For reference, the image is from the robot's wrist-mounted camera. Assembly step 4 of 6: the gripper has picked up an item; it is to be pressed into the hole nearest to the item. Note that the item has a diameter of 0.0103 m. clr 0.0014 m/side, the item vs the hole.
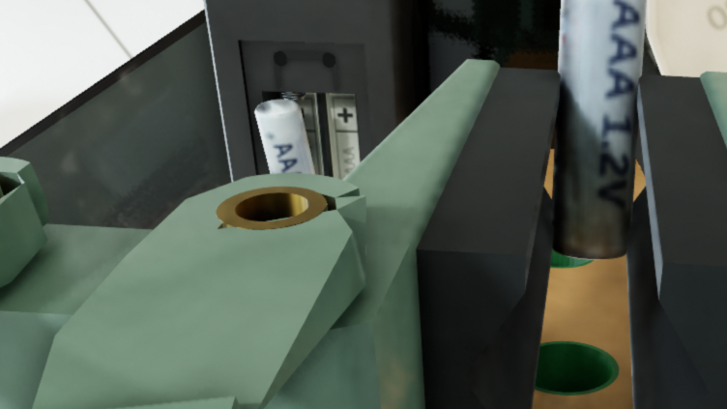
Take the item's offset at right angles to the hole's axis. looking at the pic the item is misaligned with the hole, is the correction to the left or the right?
to the left
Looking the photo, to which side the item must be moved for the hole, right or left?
Left
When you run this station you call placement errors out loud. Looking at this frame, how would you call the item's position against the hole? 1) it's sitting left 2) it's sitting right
2
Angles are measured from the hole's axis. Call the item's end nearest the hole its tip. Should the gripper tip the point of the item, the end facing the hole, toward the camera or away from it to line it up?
Away from it
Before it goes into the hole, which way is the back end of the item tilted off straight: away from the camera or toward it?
The back end is tilted 11° away from the camera.
